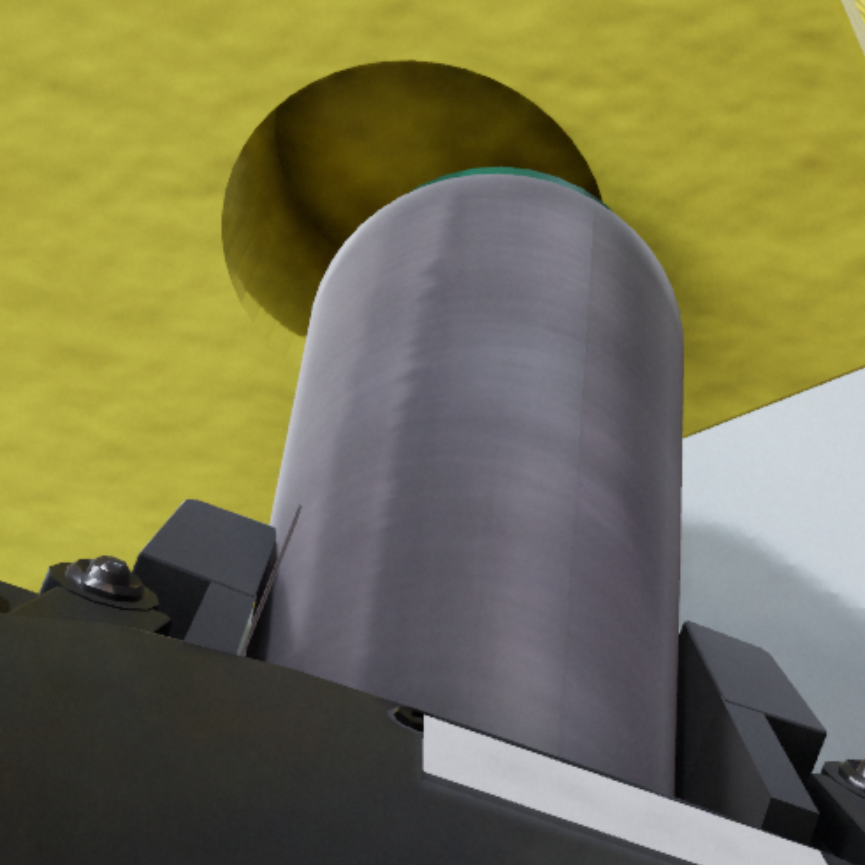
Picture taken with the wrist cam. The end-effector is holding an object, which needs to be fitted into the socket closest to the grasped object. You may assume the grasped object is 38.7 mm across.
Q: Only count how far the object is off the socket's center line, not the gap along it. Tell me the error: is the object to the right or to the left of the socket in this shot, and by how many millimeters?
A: To the right, 10.7 millimeters
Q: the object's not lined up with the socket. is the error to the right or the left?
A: to the right
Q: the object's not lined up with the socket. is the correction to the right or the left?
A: to the left
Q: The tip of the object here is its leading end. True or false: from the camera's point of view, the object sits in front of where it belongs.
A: False
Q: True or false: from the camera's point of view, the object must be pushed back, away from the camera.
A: False
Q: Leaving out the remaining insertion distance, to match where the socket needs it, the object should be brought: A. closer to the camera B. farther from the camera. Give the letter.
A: A
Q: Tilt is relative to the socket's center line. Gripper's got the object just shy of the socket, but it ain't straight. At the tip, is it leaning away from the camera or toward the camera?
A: Away
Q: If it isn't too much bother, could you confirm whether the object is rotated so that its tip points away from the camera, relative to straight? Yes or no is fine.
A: Yes
